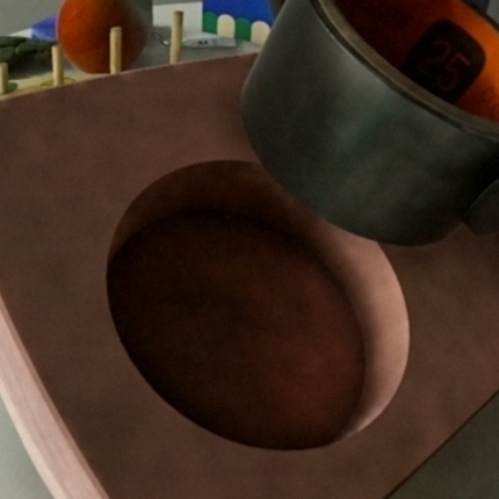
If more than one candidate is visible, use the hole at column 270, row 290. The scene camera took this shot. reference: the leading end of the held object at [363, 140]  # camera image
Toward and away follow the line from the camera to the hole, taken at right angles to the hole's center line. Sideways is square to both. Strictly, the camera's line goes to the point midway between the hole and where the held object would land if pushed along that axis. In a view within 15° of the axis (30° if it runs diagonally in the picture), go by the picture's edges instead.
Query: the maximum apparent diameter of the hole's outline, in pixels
325
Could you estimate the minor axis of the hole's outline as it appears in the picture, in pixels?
263
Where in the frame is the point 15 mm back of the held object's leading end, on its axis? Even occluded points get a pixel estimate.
[407, 81]
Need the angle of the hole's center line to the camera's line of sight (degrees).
36
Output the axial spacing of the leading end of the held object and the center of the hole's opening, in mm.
11
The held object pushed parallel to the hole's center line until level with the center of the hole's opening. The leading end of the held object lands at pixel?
[332, 178]
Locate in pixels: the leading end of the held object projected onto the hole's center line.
[301, 253]
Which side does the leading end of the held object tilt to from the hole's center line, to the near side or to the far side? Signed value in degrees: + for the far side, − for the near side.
-1
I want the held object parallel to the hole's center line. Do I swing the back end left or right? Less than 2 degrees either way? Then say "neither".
Right
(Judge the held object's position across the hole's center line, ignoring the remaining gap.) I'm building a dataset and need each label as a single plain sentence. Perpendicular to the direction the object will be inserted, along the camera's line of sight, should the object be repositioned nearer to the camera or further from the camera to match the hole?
It should be repositioned nearer to the camera.
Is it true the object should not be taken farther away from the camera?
Yes
